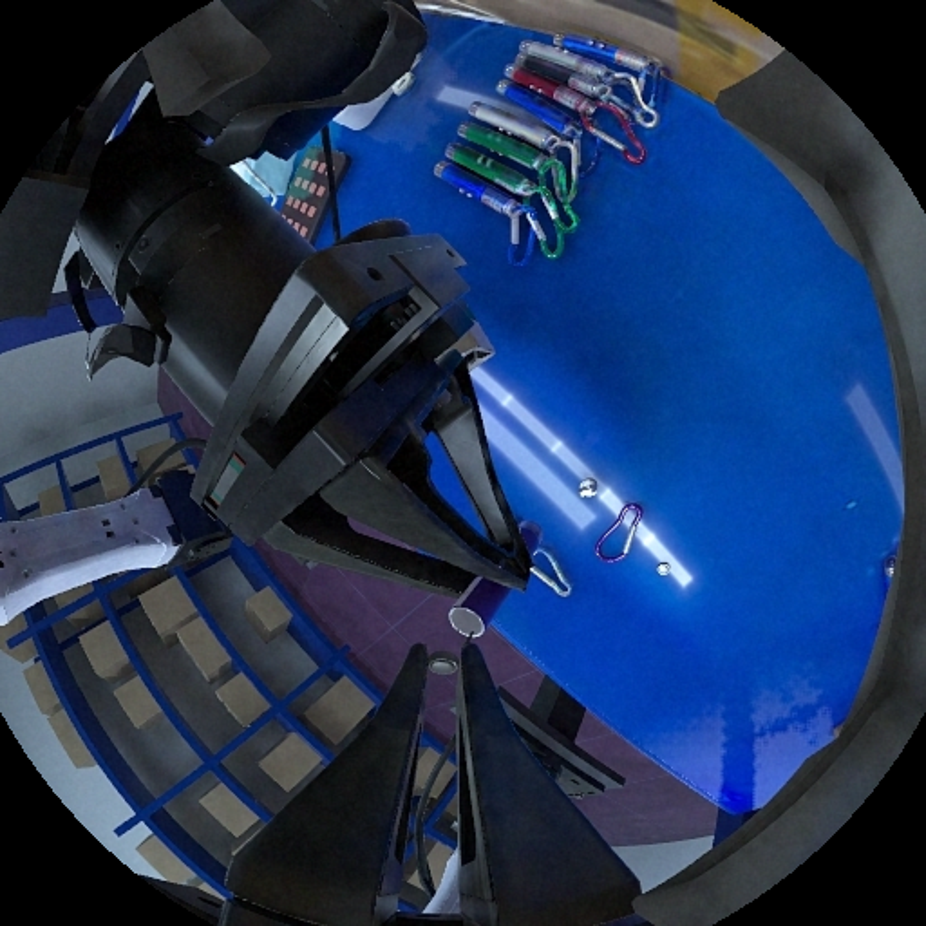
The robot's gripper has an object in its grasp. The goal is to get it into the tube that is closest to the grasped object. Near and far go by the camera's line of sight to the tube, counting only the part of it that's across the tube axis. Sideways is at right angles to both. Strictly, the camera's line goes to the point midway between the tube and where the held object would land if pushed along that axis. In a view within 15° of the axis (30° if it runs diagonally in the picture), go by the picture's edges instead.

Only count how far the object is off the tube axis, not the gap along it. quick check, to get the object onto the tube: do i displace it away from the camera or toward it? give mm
toward the camera, 3.7 mm
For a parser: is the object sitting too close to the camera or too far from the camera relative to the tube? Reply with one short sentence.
It is too far from the camera.
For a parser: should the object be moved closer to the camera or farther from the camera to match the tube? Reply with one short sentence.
It should be moved closer to the camera.
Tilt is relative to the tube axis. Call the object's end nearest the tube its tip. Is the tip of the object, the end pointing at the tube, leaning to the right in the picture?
No
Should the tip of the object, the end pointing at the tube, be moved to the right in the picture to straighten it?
Yes
